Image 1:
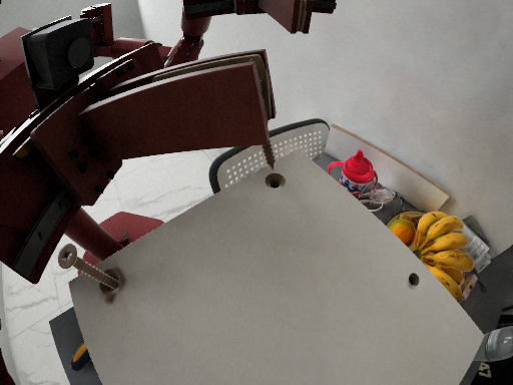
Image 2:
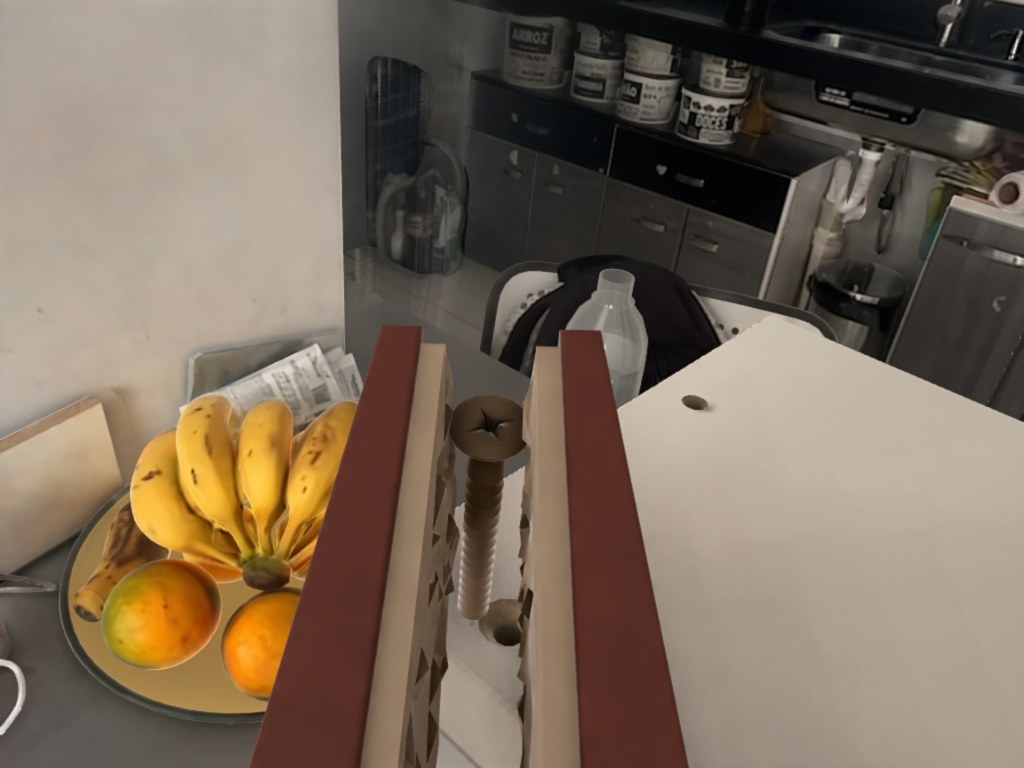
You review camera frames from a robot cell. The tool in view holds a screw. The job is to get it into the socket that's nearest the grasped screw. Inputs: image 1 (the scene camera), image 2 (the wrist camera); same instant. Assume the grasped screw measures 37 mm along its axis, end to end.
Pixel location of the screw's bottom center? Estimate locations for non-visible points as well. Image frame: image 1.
(273, 170)

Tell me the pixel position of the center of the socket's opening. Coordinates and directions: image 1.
(275, 180)

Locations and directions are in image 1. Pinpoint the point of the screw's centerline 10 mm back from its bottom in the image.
(267, 150)

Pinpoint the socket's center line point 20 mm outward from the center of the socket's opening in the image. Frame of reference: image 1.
(278, 139)

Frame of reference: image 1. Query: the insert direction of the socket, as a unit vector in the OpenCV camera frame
[0.02, 0.60, 0.80]

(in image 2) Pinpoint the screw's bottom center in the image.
(471, 626)

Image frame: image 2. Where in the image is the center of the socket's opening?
(509, 622)

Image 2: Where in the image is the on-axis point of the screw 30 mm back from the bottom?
(486, 471)

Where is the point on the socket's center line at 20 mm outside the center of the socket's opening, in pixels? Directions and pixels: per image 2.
(526, 497)

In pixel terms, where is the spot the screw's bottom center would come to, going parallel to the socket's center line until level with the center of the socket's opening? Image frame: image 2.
(470, 630)

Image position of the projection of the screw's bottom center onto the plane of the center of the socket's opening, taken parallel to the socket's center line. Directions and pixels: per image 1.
(273, 171)

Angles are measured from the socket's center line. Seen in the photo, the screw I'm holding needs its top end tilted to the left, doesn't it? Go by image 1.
No

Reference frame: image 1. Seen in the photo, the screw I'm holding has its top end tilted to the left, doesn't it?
Yes

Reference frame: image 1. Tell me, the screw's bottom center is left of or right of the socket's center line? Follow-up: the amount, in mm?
left, 1.1 mm

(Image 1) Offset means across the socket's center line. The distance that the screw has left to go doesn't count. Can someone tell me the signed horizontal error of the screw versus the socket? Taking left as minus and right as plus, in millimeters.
-1.1 mm

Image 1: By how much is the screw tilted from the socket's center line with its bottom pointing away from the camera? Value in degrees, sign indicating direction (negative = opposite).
-2

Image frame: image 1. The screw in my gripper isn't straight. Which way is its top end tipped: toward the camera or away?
Away from the camera.

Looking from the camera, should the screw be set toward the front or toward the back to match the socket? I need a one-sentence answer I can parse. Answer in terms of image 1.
It should be set toward the front.

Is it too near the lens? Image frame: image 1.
No
